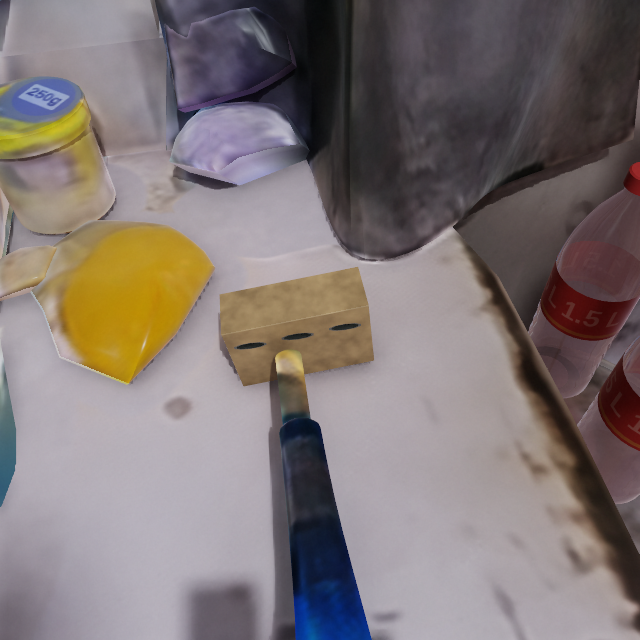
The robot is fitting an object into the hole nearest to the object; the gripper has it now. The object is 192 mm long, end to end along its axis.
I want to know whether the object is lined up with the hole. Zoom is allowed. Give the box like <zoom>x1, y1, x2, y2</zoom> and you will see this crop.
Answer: <zoom>240, 310, 360, 430</zoom>
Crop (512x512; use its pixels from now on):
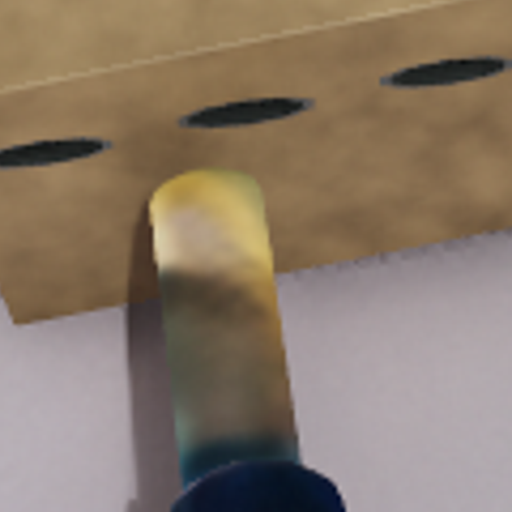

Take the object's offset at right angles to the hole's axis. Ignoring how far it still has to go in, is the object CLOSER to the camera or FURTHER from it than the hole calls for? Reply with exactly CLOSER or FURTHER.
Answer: FURTHER

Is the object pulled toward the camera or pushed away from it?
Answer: pushed

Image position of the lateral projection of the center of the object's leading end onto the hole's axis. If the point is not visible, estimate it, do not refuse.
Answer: (252, 151)

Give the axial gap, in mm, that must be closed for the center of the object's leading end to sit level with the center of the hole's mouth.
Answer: 6 mm

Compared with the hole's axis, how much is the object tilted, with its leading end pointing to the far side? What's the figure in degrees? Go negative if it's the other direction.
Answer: 9

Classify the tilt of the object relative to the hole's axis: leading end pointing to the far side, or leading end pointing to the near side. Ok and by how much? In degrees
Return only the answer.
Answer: 9 deg to the far side

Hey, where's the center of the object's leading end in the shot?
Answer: (202, 170)

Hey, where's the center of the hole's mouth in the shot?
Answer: (246, 112)

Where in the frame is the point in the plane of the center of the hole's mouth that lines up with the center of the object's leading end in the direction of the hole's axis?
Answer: (196, 131)

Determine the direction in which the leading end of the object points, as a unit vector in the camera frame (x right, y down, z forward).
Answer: [-0.13, -0.63, 0.76]
